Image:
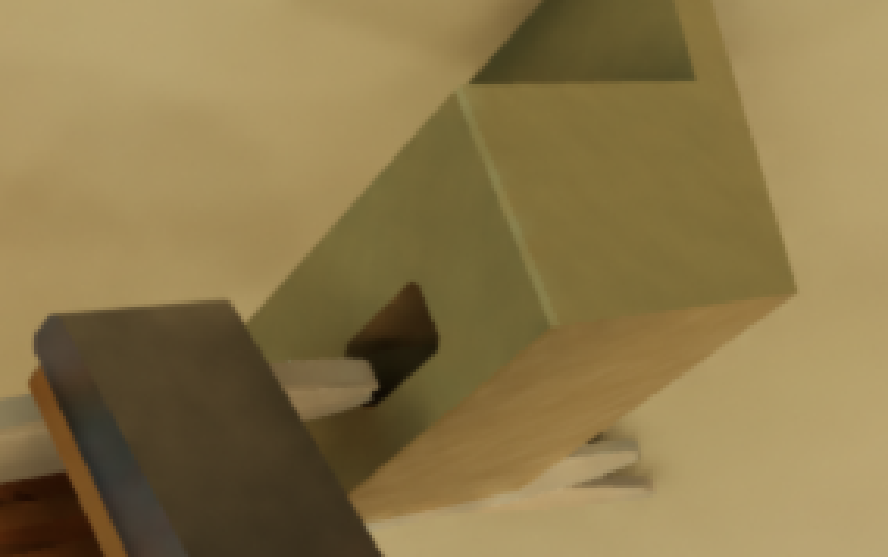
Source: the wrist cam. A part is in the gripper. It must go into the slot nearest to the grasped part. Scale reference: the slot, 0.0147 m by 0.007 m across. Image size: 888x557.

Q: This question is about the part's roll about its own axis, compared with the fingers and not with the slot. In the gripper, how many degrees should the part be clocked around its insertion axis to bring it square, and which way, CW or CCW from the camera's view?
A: 5.9° CCW

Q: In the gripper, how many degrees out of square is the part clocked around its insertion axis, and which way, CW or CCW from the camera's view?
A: 5.9° CW

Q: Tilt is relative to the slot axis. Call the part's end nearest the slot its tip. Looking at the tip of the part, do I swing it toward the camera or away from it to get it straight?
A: Toward

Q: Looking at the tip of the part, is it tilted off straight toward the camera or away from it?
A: Away

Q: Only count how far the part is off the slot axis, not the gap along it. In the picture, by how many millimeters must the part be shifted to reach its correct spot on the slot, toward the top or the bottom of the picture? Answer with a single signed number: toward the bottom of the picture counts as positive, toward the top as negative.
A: -2.8 mm

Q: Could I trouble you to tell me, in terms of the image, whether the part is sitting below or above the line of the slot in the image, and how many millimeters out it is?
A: Below, 2.8 mm

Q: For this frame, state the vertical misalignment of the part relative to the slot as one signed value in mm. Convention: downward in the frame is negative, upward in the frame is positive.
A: -2.8 mm
